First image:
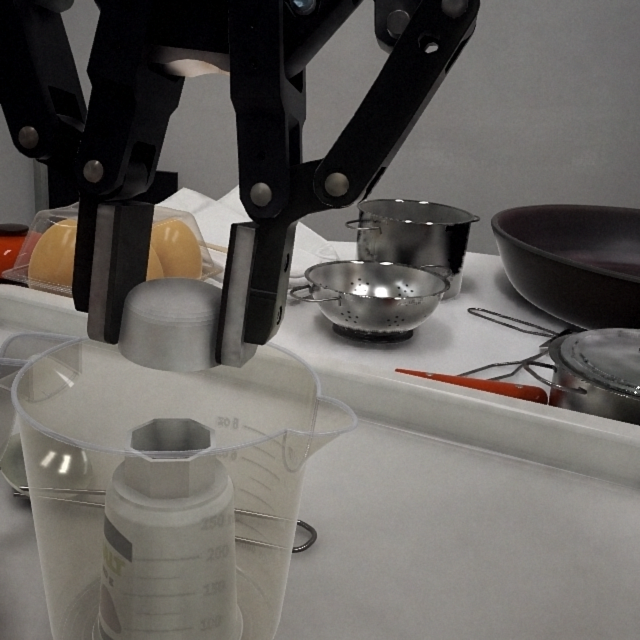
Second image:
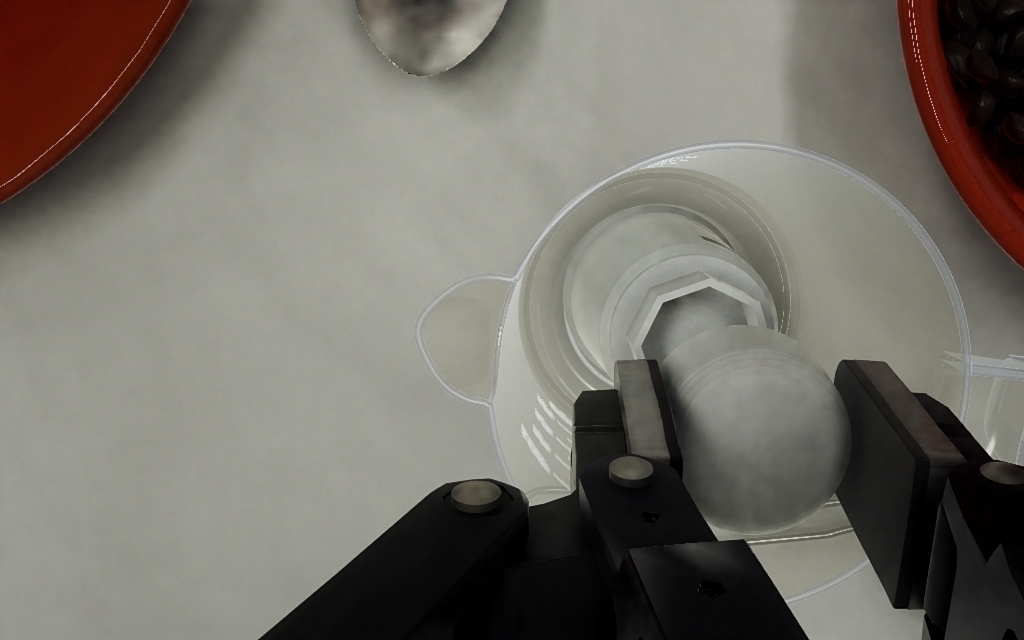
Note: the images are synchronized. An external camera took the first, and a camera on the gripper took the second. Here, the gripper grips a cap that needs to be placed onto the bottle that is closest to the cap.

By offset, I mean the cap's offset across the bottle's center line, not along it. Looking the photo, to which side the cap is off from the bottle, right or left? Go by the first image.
Right

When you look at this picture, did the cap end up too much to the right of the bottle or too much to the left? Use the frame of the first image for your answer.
right

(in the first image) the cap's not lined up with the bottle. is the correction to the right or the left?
to the left

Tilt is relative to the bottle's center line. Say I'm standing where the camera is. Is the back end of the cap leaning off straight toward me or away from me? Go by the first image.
Toward

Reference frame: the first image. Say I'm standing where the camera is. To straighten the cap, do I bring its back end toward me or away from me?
Away

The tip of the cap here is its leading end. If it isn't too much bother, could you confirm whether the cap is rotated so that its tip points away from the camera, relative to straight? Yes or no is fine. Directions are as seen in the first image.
Yes

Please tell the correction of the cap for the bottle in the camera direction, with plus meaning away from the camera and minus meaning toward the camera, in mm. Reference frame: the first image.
-7.0 mm

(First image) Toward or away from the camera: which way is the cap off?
Away from the camera
